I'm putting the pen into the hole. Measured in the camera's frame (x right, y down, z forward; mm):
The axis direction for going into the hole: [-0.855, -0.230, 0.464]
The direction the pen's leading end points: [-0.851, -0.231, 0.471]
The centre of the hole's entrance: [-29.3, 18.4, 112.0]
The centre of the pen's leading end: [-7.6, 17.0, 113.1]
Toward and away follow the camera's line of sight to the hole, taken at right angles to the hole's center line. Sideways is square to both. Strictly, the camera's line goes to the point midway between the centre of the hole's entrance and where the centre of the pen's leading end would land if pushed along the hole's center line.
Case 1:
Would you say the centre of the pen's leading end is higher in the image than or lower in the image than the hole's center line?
Higher
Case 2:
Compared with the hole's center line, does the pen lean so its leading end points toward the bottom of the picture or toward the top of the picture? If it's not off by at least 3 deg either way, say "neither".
neither
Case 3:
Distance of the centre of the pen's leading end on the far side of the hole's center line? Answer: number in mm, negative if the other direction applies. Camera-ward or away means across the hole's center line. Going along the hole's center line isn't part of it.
+8.7
